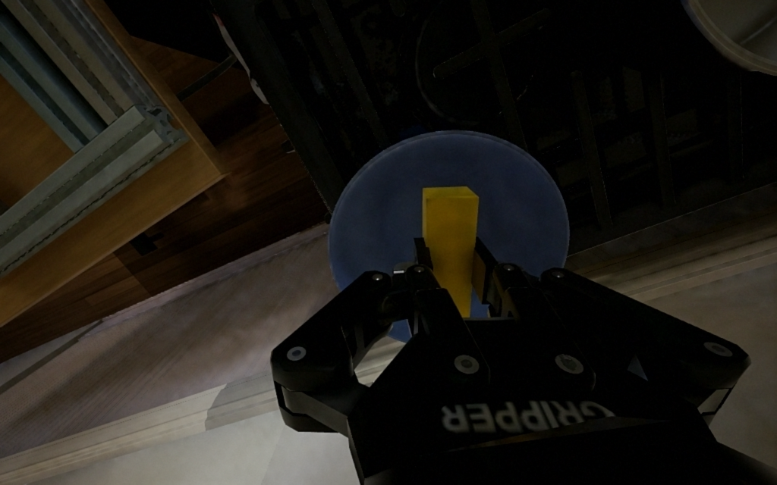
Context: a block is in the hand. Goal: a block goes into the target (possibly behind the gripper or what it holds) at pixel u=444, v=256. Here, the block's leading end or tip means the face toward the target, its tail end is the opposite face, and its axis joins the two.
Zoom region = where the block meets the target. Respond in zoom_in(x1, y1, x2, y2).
zoom_in(180, 5, 660, 485)
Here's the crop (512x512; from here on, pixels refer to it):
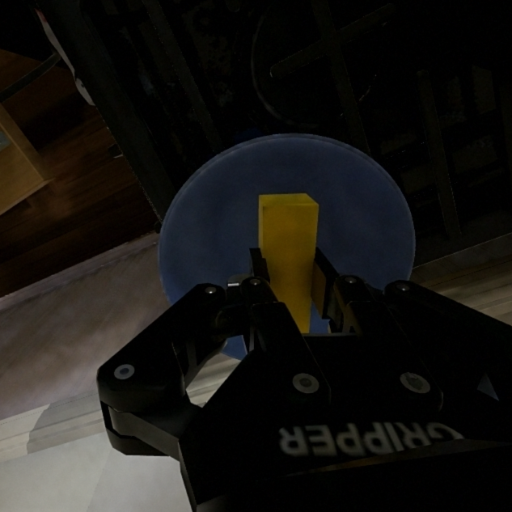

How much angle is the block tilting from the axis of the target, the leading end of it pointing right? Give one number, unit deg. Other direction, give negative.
-1.1

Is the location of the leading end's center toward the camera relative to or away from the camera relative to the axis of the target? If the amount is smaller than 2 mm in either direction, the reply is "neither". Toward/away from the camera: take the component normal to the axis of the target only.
toward

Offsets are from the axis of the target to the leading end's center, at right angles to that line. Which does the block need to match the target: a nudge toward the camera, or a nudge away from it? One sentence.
It needs a nudge away from the camera.

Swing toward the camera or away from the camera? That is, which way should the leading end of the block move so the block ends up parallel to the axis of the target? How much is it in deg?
toward, 0.9°

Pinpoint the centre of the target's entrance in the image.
[282, 268]

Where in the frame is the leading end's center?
[280, 261]

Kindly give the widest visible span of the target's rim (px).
253 px

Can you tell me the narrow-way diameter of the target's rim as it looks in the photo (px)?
223 px

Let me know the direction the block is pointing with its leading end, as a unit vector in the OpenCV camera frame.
[0.04, -0.37, 0.93]

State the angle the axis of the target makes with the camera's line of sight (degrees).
27.0°

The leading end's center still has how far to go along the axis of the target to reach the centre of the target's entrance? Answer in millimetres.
20 mm

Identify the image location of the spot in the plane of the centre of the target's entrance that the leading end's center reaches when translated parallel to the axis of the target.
[276, 248]

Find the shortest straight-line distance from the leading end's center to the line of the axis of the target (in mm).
15 mm
